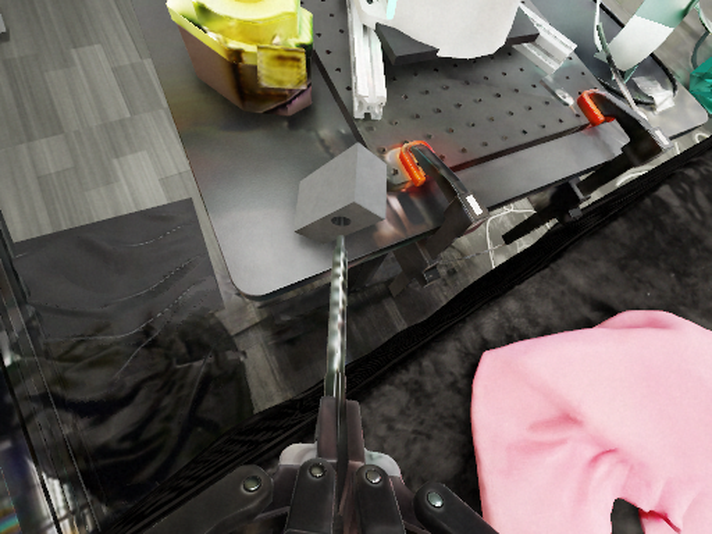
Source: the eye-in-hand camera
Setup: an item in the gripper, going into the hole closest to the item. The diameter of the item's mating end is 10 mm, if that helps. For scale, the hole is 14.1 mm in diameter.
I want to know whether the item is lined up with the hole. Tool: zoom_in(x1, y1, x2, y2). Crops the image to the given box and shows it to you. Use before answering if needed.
zoom_in(260, 180, 400, 320)
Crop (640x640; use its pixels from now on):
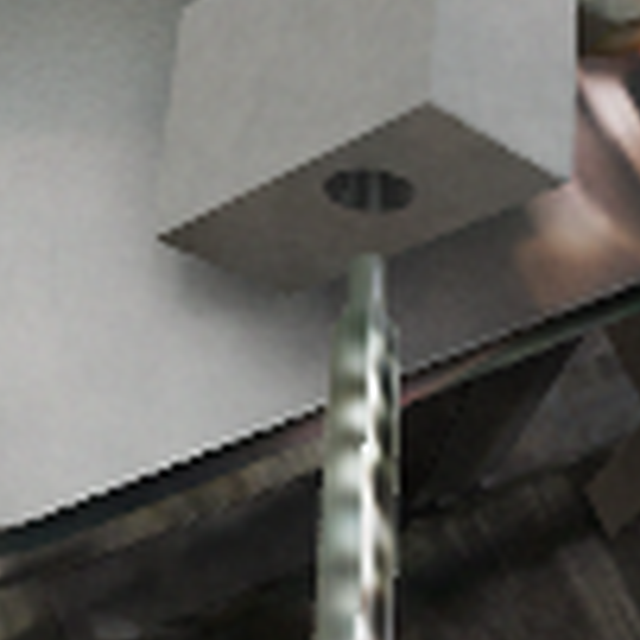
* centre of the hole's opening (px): [369, 191]
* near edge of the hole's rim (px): [371, 168]
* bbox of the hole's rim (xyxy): [323, 168, 415, 213]
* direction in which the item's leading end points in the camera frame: [0.00, -0.82, 0.57]
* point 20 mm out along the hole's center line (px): [360, 310]
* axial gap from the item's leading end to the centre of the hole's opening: 11 mm
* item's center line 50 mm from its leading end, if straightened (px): [343, 586]
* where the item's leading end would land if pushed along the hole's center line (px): [372, 202]

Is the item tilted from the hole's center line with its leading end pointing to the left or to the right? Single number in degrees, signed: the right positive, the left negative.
-2

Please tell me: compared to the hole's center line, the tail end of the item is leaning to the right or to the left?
right

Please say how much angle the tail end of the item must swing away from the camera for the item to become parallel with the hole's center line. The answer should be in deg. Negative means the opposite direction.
15

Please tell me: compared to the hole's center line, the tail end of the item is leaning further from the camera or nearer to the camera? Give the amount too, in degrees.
nearer, 15°

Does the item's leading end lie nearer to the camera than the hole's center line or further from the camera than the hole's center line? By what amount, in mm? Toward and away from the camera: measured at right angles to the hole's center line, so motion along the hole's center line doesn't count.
further, 4 mm
